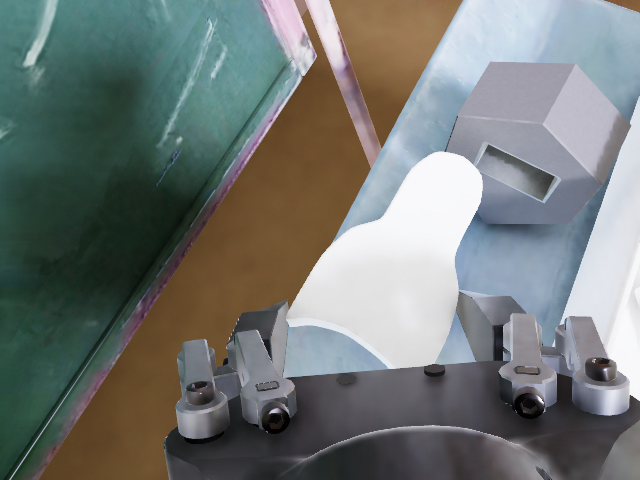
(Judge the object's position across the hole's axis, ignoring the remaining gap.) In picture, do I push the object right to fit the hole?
Yes
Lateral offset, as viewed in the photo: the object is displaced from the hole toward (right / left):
Left
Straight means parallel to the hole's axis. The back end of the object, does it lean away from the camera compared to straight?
Yes
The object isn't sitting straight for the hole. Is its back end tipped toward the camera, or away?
Away
